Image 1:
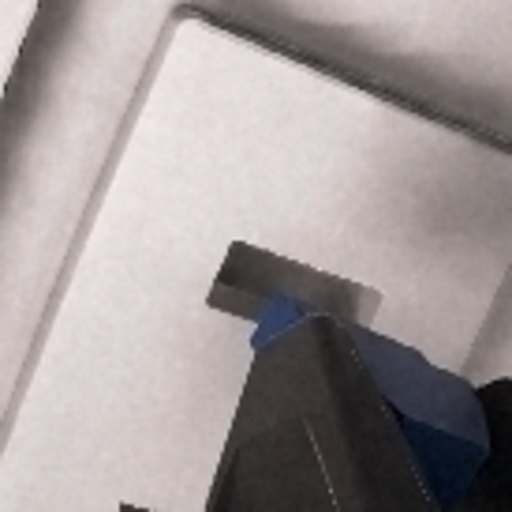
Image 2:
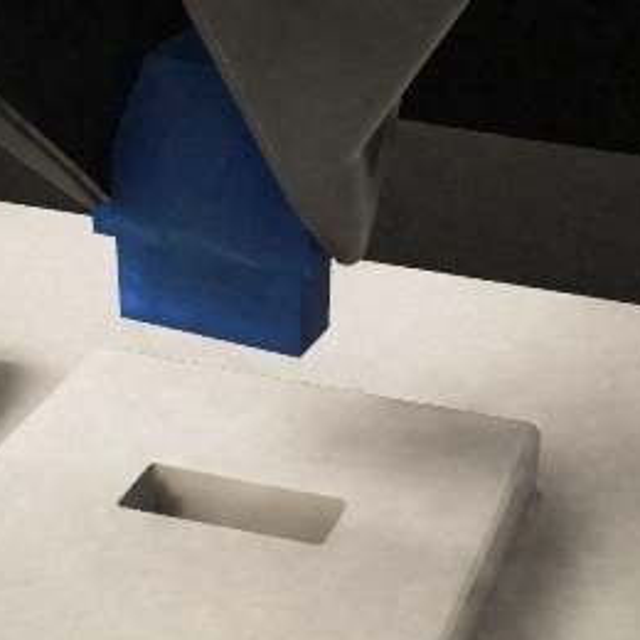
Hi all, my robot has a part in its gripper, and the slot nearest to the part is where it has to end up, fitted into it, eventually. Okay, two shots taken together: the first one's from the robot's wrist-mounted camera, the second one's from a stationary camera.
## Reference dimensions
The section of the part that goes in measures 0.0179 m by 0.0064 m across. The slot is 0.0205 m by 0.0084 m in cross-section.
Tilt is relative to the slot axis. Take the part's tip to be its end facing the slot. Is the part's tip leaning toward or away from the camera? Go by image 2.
It's leaning away from the camera.

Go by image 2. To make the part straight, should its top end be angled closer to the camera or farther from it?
It should be angled farther from the camera.

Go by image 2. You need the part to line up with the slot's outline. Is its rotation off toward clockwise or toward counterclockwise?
It's off toward clockwise.

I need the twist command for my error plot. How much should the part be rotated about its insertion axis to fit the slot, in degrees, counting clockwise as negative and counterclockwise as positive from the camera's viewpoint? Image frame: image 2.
5°

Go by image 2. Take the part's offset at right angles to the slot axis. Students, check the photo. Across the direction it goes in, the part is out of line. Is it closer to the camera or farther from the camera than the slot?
Farther

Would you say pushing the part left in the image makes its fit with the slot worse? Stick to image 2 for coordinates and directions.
Yes

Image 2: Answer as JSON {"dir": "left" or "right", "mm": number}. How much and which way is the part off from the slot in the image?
{"dir": "left", "mm": 0.6}
